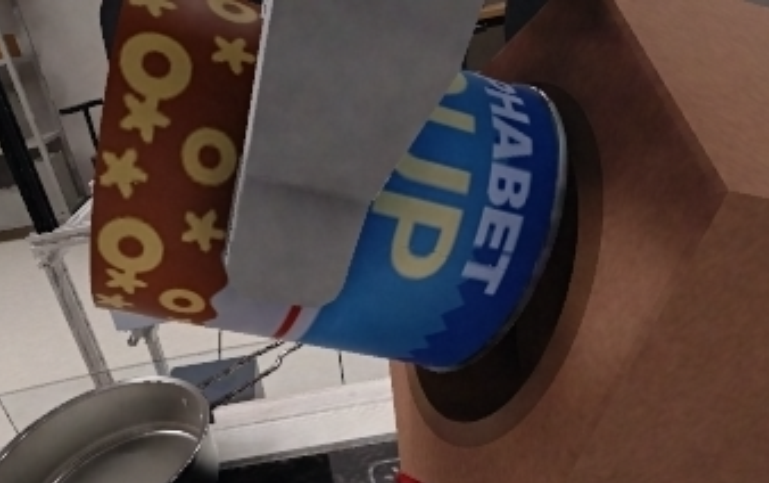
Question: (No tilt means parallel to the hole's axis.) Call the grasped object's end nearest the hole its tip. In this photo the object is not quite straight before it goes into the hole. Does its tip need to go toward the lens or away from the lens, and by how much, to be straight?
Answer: Toward the lens, 2.6°
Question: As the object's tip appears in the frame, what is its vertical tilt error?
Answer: Tip tilted down
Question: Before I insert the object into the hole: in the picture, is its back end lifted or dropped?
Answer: Lifted
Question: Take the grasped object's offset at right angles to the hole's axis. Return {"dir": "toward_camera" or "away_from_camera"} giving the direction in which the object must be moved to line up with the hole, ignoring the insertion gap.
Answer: {"dir": "toward_camera"}
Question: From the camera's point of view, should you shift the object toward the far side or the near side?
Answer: The near side
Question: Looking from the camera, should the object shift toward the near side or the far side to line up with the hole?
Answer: Near side
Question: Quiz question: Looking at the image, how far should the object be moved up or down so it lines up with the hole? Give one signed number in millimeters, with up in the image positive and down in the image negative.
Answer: -8.3 mm
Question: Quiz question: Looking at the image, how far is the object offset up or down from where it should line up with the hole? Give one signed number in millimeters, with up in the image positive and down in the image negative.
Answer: +8.3 mm
